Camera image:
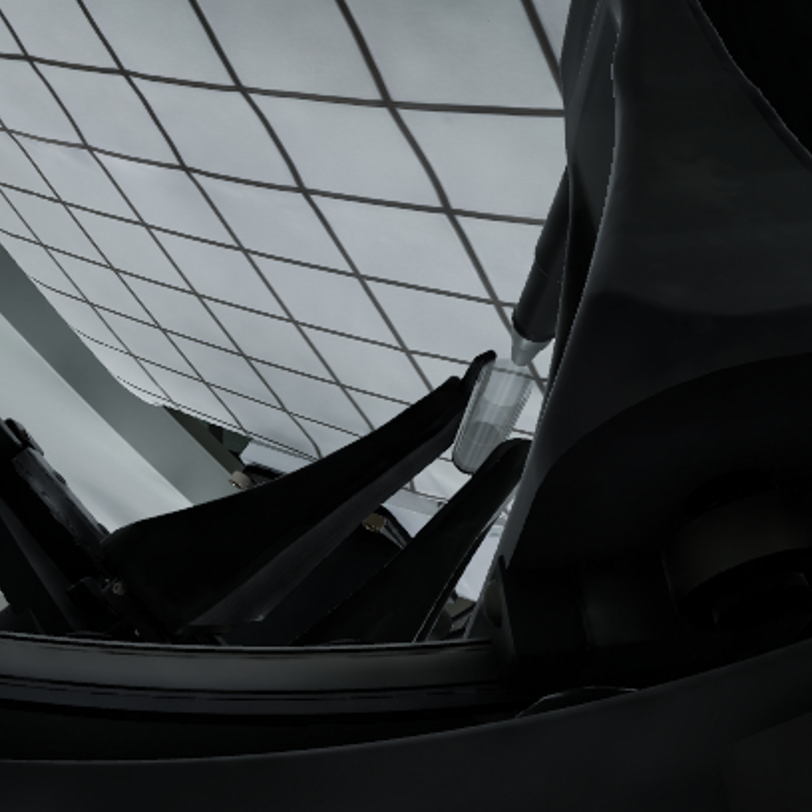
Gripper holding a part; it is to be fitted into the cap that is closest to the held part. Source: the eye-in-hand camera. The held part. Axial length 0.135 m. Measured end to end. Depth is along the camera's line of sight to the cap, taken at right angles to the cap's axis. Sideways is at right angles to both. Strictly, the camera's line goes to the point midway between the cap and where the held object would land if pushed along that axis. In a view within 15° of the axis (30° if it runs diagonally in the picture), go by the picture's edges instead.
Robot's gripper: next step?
Move the part 2.5 mm nearer to the camera. Then push it straight in.
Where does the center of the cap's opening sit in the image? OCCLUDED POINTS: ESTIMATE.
[504, 382]
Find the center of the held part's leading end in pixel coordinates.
[520, 357]
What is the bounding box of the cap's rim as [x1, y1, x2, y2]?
[479, 360, 530, 406]
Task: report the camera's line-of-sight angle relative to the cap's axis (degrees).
23°
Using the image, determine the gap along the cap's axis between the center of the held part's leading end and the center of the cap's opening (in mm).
6.8 mm
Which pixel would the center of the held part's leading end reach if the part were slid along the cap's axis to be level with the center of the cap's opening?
[514, 372]
